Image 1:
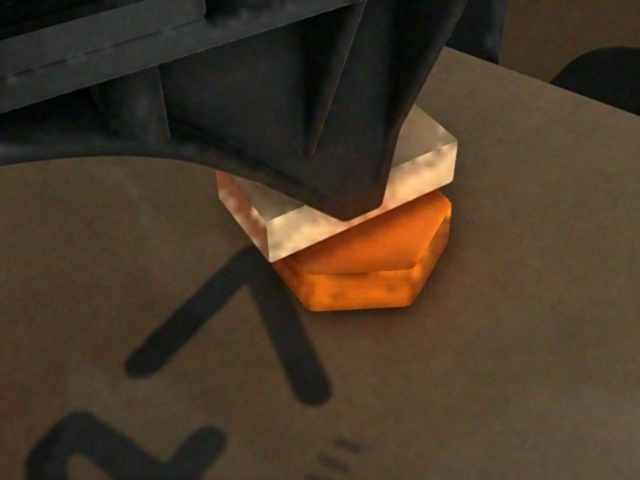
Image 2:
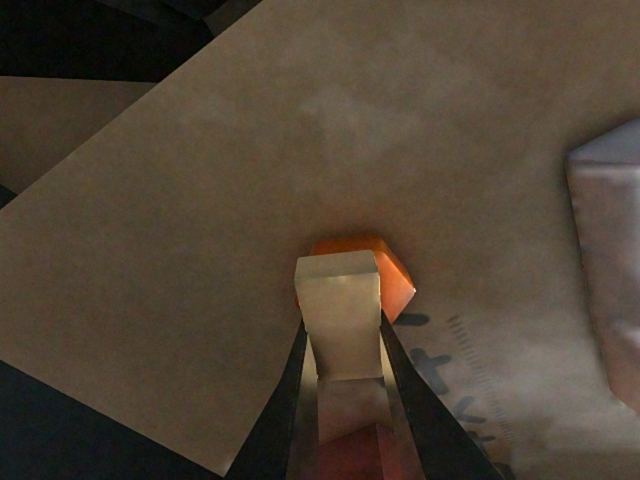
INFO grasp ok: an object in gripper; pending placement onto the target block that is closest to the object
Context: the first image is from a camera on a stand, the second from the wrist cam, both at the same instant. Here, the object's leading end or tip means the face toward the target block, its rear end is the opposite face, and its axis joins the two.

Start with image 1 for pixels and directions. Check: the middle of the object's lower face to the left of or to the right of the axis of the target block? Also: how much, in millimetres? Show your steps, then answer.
Leading end at (337, 190), target block at (354, 207)
Gap along the axis ≈ 3.0 mm
Pushed straight on, it lands at (337, 199)
Its miss has a component of 16.7 px to the left
Scale that way ≈ 3.65 px/mm
Offset = 16.7 / 3.65 = 4.6 mm
Final answer: 4.6 mm left
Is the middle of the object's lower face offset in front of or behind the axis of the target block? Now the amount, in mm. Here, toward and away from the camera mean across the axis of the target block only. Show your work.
Image 1: leading end at (337, 190), target block at (354, 207)
Image 2: leading end at (342, 307), target block at (353, 298)
Let g be the gap along the axis, d the offset away from image 1's camera, and s the offset to the right in image 1
s ≈ -4.6 mm
In image 1 it looks 4.6 mm out along the axis: 0.73 g + 0.69 d + 0.01 s = 4.6
In image 2 it looks 3.5 mm out along the axis: 0.69 g - 0.39 d - 0.61 s = 3.5
Solving: g = 3.0 mm, d = 3.5 mm
Final answer: 3.5 mm behind
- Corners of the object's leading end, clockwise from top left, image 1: (218, 199), (393, 128), (454, 182), (269, 265)
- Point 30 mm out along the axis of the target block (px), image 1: (353, 118)
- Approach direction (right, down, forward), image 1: [0.04, 0.70, 0.71]
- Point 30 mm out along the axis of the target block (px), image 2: (361, 360)
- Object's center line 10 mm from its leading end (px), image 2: (343, 325)
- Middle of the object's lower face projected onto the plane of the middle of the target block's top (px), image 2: (341, 302)
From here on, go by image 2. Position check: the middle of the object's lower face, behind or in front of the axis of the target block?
Behind
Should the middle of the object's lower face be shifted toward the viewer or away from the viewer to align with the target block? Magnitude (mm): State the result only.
2.1 mm toward
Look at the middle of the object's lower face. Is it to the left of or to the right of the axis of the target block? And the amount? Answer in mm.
5.5 mm left
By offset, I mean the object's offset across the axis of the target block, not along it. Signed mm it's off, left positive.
5.5 mm
